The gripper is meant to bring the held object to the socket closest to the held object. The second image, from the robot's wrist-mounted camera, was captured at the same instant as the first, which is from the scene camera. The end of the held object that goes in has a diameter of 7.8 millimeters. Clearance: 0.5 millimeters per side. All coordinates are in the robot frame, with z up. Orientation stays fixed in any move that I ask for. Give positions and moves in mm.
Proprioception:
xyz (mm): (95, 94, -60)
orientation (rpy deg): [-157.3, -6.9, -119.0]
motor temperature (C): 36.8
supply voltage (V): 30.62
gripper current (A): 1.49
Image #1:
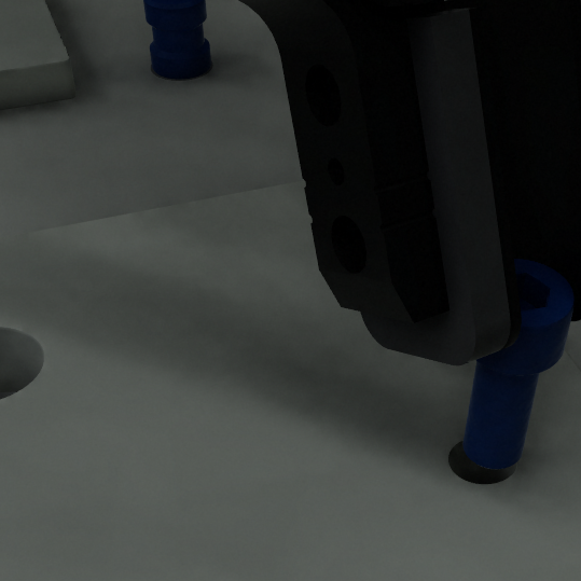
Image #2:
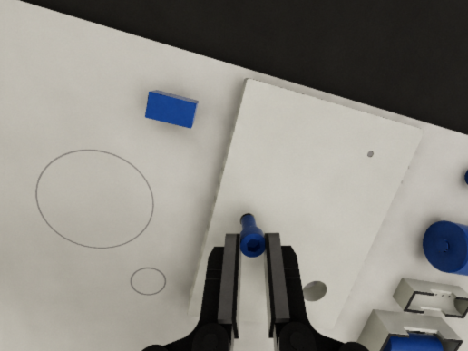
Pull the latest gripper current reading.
1.49 A
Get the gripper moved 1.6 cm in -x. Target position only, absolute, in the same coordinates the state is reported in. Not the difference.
(79, 94, -60)
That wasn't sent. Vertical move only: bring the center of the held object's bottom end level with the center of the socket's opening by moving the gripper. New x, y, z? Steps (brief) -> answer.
Now at (95, 94, -60)
Move by (0, 0, -3)
x: 95 + 0 = 95
y: 94 + 0 = 94
z: -60 - 3 = -63
=> (95, 94, -63)
